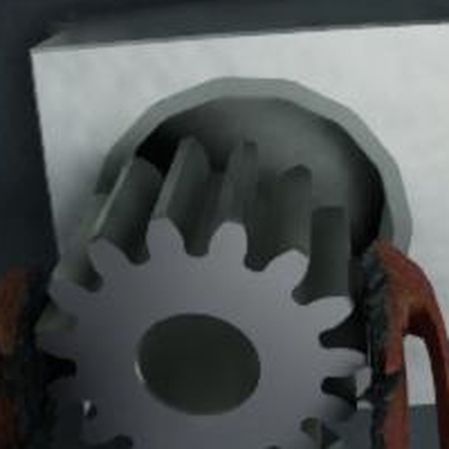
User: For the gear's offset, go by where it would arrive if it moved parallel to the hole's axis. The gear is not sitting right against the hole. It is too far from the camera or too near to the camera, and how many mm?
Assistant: Too far from the camera, by 4.3 mm.

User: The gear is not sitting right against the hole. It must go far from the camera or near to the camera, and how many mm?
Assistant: Near to the camera, by 4.3 mm.

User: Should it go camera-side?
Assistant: Yes.

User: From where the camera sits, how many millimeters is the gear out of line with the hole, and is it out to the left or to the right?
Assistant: 3.9 mm, to the left

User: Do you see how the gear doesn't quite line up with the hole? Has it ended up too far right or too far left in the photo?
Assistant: It's ended up too far left.

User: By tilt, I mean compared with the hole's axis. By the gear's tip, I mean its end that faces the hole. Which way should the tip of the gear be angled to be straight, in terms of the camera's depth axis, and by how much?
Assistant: Away from the camera, 7°

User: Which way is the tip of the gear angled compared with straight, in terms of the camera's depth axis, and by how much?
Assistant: Toward the camera, 7°
